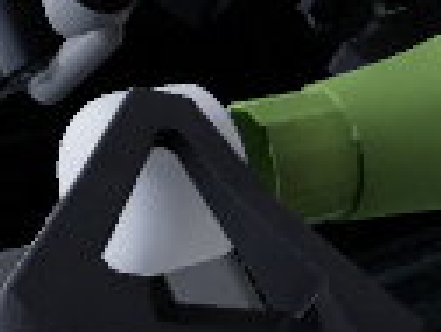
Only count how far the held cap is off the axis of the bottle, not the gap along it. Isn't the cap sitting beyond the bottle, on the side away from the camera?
No
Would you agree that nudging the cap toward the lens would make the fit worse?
Yes
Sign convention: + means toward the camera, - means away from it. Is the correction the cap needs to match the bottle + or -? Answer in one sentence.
The correction is -.
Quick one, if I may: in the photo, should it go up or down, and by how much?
Down, 2.5 mm
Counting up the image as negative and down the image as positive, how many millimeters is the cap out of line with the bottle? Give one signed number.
-2.5 mm
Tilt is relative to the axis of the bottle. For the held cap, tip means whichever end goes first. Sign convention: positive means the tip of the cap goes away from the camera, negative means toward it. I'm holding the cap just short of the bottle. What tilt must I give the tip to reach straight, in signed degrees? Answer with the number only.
-14
